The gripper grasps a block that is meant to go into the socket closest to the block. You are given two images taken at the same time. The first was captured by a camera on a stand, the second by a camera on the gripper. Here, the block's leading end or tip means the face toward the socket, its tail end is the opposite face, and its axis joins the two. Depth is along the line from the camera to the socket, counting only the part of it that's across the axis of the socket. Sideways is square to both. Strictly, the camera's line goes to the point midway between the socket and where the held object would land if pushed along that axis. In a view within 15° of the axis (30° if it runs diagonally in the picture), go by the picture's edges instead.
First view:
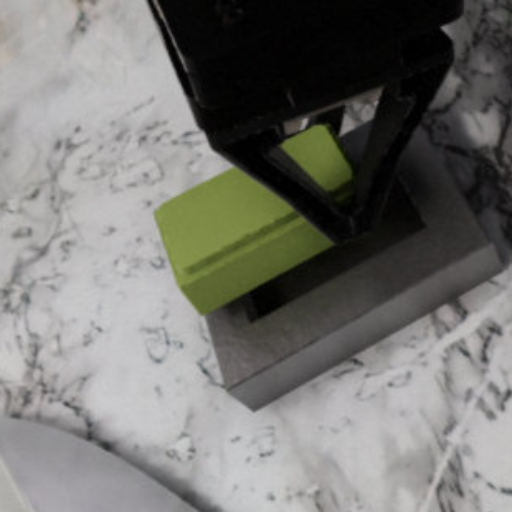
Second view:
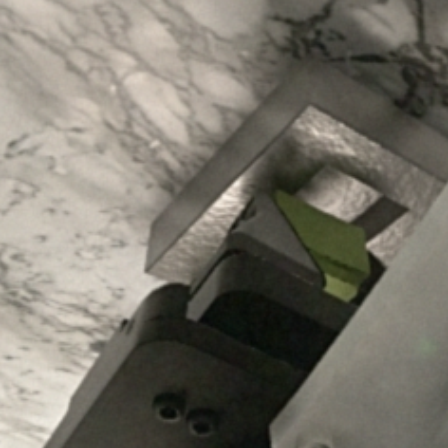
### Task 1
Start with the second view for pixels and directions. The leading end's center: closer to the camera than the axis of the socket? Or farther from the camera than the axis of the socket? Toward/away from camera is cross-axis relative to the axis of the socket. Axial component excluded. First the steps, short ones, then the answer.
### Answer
The second view: leading end at (265, 271), socket at (304, 243)
The first view: leading end at (276, 231), socket at (322, 234)
Let g be the gap along the axis, d the offset away from the second view's camera, and s the offset to the right in the second view
s ≈ -12.4 mm
In the second view it looks 8.4 mm out along the axis: 0.78 g + 0.62 d + 0.02 s = 8.4
In the first view it looks -11.3 mm across the axis (right is positive): -0.9 d + 0.44 s = -11.3
Solving: g = 5.9 mm, d = 6.5 mm
Answer: farther
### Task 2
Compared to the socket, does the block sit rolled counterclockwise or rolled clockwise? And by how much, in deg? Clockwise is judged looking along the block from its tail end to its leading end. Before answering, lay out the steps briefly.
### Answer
Across its leading end, its midline runs from (222, 253) to (306, 287)
Matched to the socket, that would run from (223, 251) to (305, 289)
So it's rolled about 3° counterclockwise
Answer: counterclockwise, 3°
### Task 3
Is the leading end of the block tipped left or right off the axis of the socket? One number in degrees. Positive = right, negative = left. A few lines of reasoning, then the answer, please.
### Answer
Leading end at (265, 271)
10 mm back along its center line: (265, 294)
If it were straight, that would be at (265, 296)
The difference has a component of 0.7 px right
At about 3.22 px/mm, that's 0.7 / 3.22 = 0.2 mm
Its tail end leans asin(0.2 / 10) = 1° that way, so its leading end points left
Answer: -1
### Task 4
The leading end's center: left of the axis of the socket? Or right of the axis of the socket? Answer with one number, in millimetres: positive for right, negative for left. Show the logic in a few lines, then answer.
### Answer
Leading end at (265, 271), socket at (304, 243)
Gap along the axis ≈ 5.9 mm
Pushed straight in, it lands at (265, 256)
Its miss has a component of 38.5 px left
Scale that way ≈ 3.11 px/mm
Offset = 38.5 / 3.11 = 12.4 mm
Answer: -12.4
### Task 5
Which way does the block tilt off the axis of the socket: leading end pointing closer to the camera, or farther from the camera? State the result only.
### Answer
farther
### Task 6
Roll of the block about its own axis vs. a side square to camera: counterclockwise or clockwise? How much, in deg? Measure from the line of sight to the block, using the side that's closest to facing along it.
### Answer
clockwise, 32°
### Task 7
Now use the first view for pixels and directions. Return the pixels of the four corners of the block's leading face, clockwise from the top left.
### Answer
(175, 242), (342, 155), (381, 219), (201, 317)
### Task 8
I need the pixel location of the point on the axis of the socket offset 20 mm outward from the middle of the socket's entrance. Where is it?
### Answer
(301, 206)
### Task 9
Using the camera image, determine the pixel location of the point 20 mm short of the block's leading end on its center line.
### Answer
(257, 197)
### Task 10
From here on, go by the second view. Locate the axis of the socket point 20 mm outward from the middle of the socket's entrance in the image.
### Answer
(305, 295)
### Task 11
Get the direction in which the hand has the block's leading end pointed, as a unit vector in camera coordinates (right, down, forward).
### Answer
[-0.02, -0.67, 0.74]
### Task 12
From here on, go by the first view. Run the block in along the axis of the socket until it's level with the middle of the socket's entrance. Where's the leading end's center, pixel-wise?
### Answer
(282, 239)
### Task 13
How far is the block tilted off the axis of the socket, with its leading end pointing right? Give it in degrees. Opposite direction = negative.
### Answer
-6
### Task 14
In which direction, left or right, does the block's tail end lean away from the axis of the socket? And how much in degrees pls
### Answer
right, 6°
